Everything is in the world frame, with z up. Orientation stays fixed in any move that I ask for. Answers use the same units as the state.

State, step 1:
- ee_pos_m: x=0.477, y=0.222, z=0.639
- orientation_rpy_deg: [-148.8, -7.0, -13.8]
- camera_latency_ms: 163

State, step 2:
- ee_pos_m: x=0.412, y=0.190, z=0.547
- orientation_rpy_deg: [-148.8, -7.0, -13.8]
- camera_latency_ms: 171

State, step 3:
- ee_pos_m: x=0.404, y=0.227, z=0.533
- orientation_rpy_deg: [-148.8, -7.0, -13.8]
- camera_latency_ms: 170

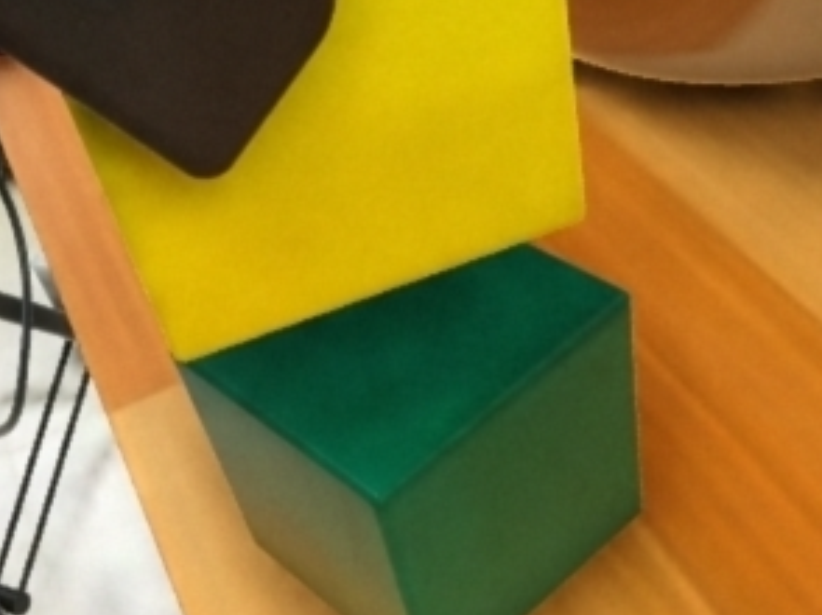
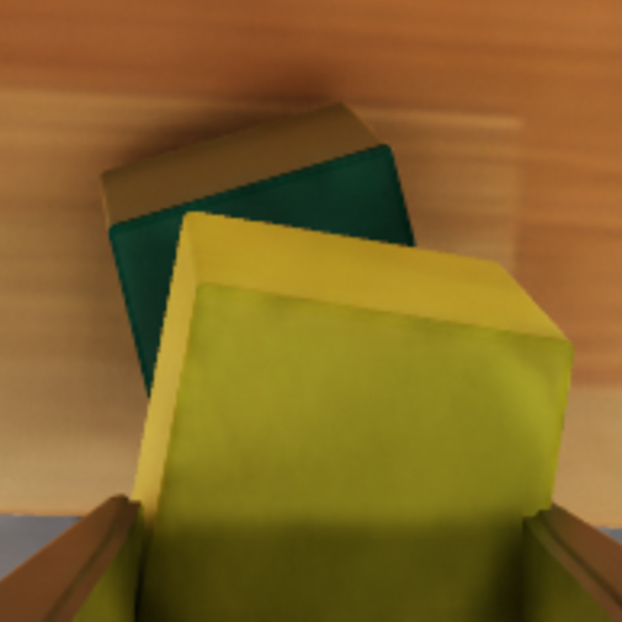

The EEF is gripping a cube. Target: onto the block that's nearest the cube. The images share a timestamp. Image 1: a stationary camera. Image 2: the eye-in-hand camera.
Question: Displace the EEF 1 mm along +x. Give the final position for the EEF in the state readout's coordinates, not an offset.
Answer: x=0.405, y=0.227, z=0.533

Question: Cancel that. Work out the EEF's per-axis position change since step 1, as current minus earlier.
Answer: x=-0.073, y=0.005, z=-0.106

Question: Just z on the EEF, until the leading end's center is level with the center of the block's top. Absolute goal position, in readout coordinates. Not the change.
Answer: x=0.404, y=0.227, z=0.518
